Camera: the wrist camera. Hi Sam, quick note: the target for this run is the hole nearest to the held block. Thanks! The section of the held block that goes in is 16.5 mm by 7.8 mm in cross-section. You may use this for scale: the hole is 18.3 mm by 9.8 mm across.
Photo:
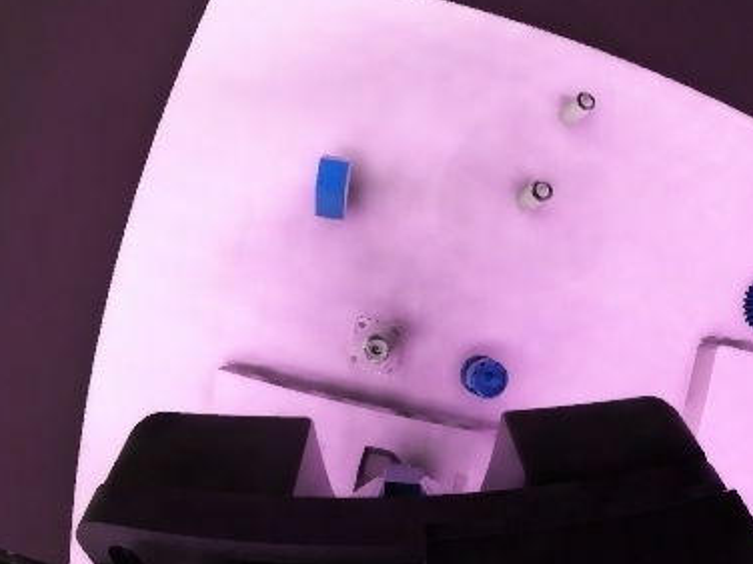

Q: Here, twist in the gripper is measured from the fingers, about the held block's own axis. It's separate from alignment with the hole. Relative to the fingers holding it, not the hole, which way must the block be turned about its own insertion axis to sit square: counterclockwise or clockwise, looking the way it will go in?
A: Counterclockwise

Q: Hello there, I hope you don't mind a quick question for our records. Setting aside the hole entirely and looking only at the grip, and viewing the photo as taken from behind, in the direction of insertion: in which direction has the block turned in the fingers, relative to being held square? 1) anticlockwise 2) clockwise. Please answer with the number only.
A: 2

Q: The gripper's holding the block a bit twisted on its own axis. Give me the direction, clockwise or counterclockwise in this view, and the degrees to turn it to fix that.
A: Counterclockwise, 6.4°

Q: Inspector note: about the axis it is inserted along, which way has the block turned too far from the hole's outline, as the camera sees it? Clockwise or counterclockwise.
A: counterclockwise

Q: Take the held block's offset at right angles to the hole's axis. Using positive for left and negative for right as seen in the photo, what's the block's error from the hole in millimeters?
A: -7.2 mm

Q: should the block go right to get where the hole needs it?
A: no

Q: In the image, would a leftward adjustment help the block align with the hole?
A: Yes

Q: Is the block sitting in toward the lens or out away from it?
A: out

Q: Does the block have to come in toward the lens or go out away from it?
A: in
